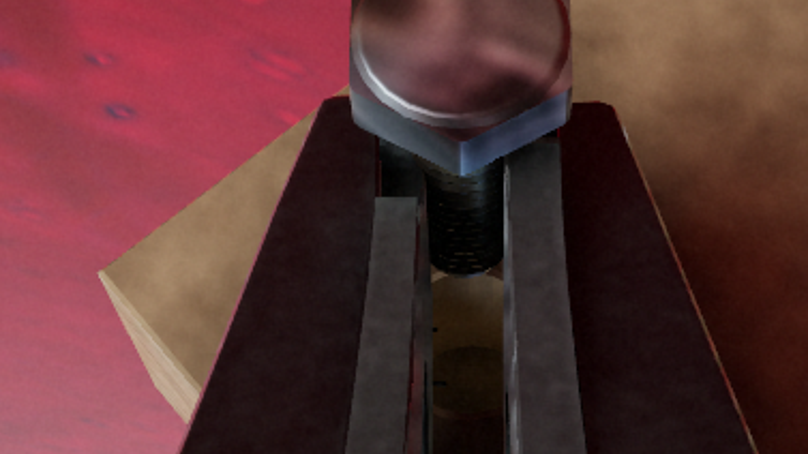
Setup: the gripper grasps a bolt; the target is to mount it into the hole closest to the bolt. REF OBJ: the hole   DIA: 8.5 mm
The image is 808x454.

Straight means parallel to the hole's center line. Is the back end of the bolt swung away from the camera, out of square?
Yes
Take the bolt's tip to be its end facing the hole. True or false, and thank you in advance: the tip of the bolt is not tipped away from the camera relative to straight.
True
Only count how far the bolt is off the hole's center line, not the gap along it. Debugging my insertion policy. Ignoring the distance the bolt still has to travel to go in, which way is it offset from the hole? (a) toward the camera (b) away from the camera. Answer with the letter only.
b
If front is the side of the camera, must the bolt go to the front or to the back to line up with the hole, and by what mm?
To the front, 2.5 mm.
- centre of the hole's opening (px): (468, 342)
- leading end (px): (464, 242)
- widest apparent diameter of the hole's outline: 151 px
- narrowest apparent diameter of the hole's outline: 139 px
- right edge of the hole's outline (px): (543, 338)
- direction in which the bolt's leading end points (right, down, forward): [0.02, 0.46, 0.89]
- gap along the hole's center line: 8.4 mm
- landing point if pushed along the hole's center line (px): (467, 300)
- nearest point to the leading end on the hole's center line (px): (465, 287)
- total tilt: 4 degrees
